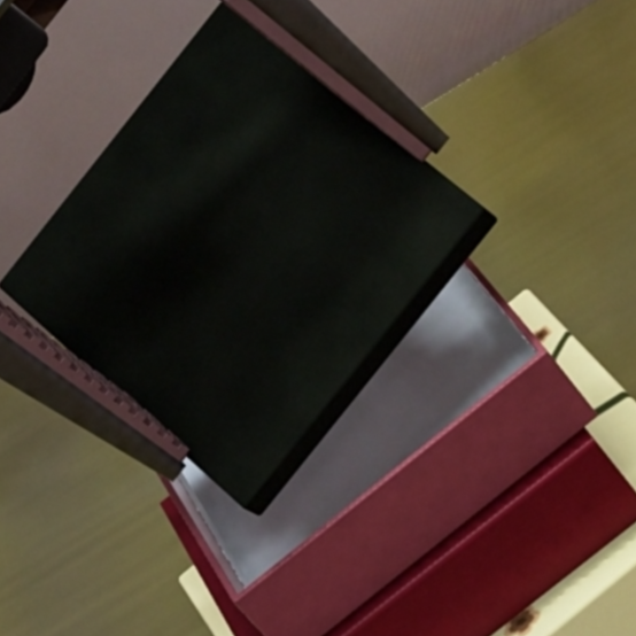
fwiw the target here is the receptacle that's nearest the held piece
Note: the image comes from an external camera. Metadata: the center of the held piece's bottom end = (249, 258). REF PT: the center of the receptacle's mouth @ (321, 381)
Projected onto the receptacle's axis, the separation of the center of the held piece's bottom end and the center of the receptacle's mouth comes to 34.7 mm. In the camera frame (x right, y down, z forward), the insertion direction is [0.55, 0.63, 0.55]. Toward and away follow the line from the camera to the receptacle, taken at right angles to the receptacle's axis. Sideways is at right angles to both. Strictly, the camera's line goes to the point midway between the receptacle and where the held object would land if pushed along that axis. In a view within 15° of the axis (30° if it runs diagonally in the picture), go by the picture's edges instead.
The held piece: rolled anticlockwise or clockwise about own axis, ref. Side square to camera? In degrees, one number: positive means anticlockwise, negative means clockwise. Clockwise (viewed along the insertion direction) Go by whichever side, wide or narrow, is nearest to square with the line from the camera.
-6

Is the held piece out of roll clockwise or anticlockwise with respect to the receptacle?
Anticlockwise

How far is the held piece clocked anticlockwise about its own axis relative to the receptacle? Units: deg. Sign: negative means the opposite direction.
+9

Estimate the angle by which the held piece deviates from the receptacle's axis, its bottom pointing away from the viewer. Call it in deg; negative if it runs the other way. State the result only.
+28

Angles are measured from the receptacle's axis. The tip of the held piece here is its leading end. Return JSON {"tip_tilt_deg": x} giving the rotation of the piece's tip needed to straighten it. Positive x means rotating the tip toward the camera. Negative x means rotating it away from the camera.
{"tip_tilt_deg": 28}

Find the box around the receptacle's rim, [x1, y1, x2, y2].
[123, 184, 541, 596]

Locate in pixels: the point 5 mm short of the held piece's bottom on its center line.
(238, 251)

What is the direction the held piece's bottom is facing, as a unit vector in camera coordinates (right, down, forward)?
[0.44, 0.25, 0.86]

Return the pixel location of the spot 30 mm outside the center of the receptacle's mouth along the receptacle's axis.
(244, 290)

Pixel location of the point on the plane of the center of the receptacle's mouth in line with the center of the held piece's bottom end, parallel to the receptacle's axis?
(338, 364)

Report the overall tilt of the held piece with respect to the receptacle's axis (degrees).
29°
